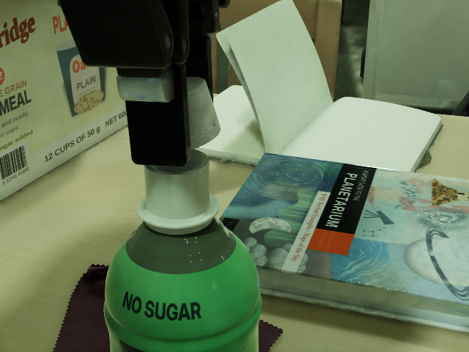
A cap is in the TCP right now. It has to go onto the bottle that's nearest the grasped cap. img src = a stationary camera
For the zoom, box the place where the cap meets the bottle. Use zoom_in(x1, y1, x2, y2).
zoom_in(110, 50, 270, 210)
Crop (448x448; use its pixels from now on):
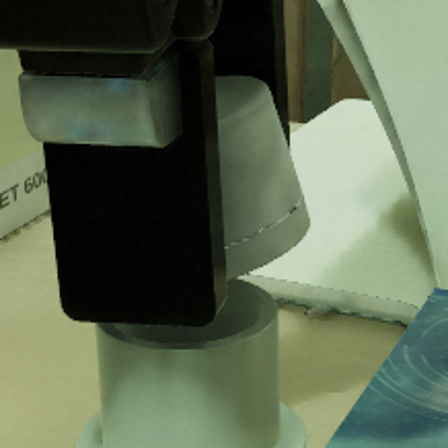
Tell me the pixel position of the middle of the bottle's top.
(186, 309)
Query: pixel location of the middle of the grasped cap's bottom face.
(205, 250)
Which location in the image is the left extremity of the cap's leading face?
(99, 279)
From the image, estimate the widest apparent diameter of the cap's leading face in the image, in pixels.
219 px
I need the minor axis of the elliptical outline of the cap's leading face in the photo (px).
69 px
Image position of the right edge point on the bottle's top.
(278, 305)
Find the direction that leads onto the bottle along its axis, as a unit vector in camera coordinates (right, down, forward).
[0.00, 0.90, 0.44]
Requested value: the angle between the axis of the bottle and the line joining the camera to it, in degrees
65 deg
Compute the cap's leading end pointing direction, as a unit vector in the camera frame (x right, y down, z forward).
[0.25, 0.89, 0.38]
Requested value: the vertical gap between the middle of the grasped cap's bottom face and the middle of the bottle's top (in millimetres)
5 mm
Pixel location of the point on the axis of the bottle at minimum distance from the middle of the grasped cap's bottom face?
(184, 275)
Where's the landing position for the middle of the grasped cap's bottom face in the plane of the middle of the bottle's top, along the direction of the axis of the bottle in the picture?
(206, 283)
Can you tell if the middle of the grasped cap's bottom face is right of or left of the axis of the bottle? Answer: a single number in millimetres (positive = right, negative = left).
3
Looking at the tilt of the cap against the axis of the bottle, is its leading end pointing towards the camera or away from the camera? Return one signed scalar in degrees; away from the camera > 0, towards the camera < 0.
-4
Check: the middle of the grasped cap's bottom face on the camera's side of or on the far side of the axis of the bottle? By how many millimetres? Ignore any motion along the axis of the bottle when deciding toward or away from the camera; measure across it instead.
Far side, 8 mm
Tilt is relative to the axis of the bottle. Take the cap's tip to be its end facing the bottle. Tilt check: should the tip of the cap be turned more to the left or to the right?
left
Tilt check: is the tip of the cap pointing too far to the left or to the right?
right
